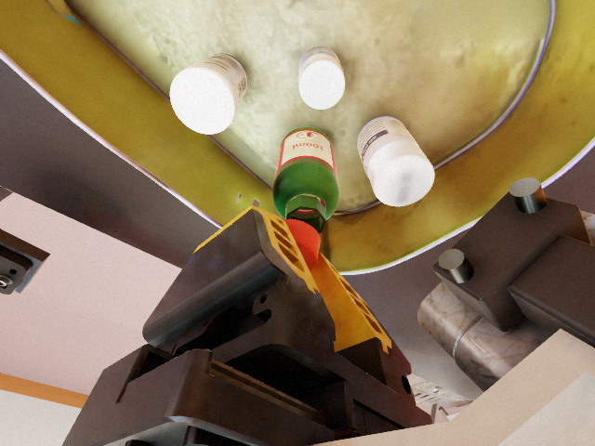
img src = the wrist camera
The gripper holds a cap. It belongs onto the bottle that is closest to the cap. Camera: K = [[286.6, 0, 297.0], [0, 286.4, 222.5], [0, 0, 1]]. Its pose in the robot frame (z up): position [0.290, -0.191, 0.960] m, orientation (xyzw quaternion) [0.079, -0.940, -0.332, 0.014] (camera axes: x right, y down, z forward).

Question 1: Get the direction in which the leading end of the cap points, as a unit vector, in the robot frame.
[-0.14, -0.16, -0.98]

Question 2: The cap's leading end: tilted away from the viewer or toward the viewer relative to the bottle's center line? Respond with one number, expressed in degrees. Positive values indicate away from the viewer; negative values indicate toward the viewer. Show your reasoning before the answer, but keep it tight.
Leading end at [294, 236]
10 mm back along its center line: [290, 251]
If it were straight, that would be at [294, 250]
The difference has a component of 1.9 px away from the viewer
At about 1.43 px/mm, that's 1.9 / 1.43 = 1.3 mm
Its rear end leans asin(1.3 / 10) = 7° that way, so its leading end points toward the viewer
So: -7

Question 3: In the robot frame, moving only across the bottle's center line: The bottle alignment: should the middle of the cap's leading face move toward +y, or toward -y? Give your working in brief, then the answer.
Move to the right ≈ 5.0 mm, along [-0.99, -0.14, 0.00]
Move away from the viewer ≈ -5.6 mm, along [-0.14, 0.99, 0.00]
y: 5.0 × -0.14 + -5.6 × 0.99 = -6.2 mm
So: -y

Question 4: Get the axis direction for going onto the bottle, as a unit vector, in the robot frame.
[0.00, 0.00, -1.00]

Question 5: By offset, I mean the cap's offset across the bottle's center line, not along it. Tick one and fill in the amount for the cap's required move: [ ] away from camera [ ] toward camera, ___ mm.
Toward camera, 5.6 mm

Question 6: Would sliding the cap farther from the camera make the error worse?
Yes

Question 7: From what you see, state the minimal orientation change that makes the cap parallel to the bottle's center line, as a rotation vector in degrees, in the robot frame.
[9, -8, 0]

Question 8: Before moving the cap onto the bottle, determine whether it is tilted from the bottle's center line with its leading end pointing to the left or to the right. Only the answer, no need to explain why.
Right

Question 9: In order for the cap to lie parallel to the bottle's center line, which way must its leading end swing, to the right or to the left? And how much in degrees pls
9° left

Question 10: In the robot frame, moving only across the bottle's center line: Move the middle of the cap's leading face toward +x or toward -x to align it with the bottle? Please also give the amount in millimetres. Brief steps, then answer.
Move to the right ≈ 5.0 mm, along [-0.99, -0.14, 0.00]
Move away from the viewer ≈ -5.6 mm, along [-0.14, 0.99, 0.00]
x: 5.0 × -0.99 + -5.6 × -0.14 = -4.2 mm
So: 4.2 mm -x

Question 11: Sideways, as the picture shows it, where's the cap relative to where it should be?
Too far left

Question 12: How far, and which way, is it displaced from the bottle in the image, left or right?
5.0 mm left
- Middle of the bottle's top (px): [304, 223]
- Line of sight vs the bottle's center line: 39°
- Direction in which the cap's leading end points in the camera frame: [0.19, -0.71, 0.68]
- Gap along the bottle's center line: 4.8 mm
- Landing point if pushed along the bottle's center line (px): [295, 231]
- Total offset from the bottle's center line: 7.5 mm
